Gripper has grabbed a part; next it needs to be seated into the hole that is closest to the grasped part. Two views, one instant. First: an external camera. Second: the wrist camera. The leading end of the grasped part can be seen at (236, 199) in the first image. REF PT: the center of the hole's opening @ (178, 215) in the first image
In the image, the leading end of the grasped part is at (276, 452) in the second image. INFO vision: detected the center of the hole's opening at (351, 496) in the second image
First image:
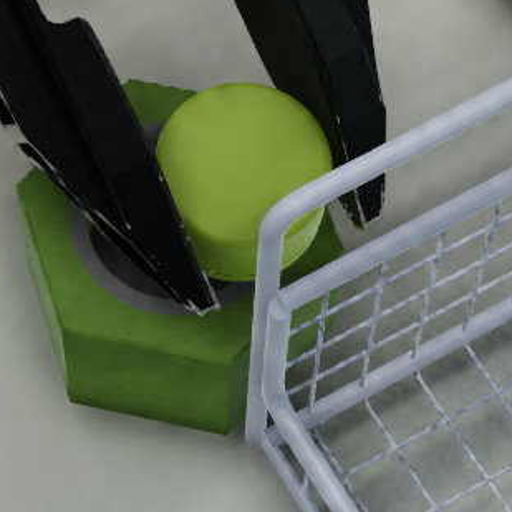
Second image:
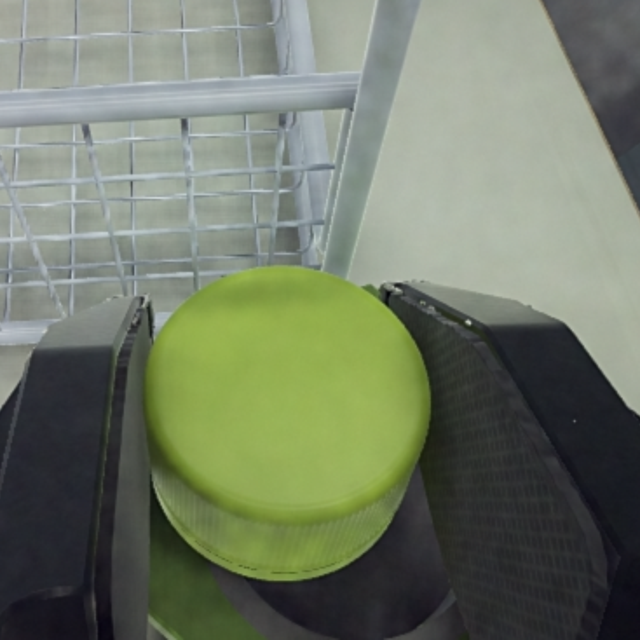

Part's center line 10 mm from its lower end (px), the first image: (240, 178)
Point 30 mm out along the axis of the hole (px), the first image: (178, 129)
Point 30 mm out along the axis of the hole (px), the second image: (393, 418)
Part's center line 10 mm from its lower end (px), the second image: (281, 414)
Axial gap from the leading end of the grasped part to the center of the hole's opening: 5.0 mm
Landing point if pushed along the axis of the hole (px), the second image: (274, 463)
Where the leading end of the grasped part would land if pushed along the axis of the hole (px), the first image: (235, 213)
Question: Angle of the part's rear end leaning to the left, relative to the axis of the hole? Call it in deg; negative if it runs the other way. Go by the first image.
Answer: -3
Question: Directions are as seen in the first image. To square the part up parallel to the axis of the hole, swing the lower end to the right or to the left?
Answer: Right
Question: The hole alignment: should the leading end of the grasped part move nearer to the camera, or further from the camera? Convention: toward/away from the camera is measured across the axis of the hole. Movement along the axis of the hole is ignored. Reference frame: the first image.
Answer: Nearer
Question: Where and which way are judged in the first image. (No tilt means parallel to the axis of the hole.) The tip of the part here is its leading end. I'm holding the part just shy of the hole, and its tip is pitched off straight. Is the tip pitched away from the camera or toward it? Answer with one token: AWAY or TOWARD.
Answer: AWAY
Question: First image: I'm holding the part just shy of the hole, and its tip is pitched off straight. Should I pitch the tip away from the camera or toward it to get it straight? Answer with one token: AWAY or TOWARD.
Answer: TOWARD
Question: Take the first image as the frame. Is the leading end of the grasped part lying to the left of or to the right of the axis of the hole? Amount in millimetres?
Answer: 9.8 mm right
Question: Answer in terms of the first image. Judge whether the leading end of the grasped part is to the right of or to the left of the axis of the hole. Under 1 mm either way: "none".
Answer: Right
